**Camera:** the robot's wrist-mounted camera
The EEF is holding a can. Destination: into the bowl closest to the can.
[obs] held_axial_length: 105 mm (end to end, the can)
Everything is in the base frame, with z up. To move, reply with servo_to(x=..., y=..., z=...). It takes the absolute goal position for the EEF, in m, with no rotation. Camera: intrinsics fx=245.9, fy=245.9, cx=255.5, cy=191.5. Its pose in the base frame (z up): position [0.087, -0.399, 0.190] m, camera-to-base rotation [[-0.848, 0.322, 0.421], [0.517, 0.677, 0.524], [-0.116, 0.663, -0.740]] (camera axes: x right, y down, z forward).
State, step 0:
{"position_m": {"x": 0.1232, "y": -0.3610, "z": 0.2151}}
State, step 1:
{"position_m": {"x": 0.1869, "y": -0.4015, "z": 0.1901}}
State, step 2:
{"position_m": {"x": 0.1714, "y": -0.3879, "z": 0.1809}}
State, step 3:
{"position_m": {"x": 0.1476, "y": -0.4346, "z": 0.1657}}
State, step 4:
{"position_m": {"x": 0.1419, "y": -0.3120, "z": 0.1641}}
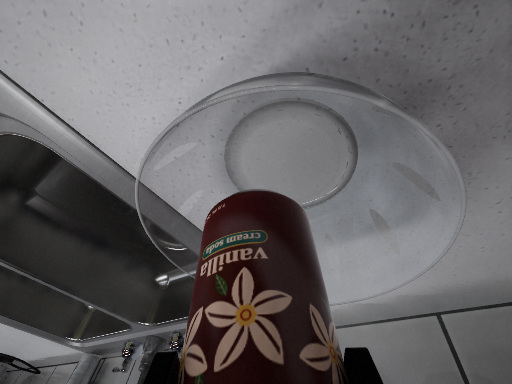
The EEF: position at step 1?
{"x": 0.1869, "y": -0.4015, "z": 0.1901}

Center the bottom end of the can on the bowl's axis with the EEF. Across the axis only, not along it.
servo_to(x=0.1398, y=-0.2797, z=0.1641)
